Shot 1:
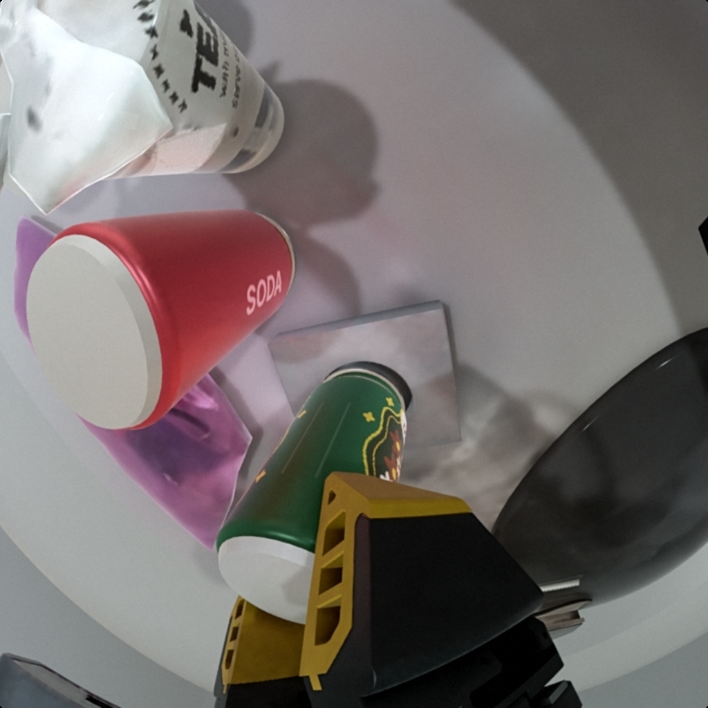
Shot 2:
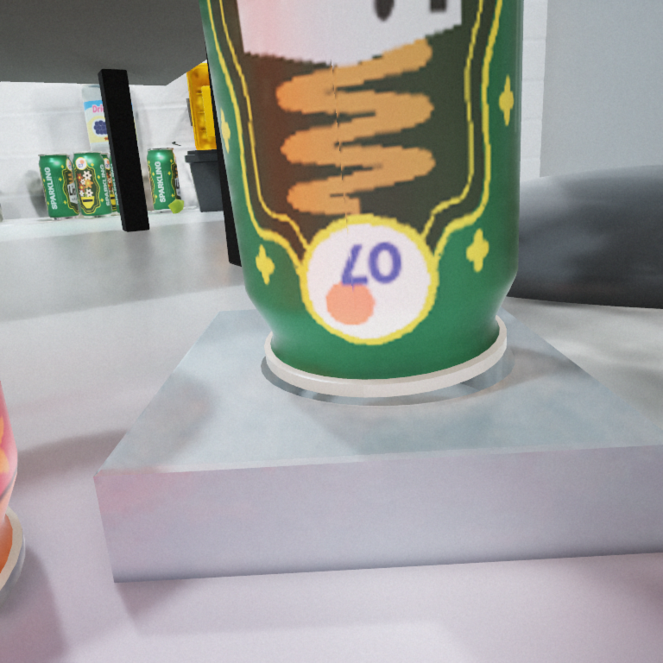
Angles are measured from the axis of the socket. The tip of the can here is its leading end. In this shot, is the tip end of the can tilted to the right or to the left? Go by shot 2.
It's tilted to the right.
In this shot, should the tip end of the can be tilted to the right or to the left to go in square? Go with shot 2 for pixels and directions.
It should be tilted to the left.
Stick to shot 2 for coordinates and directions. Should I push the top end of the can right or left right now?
Right
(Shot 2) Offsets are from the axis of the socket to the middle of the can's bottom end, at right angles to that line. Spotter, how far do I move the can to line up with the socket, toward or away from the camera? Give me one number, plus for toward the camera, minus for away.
-2.6 mm
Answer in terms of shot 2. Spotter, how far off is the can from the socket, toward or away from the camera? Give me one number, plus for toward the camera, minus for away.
+2.6 mm
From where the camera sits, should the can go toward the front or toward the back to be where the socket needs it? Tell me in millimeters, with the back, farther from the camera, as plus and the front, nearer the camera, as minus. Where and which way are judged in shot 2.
+2.6 mm
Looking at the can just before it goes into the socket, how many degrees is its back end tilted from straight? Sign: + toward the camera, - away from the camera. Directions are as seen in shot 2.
+5°
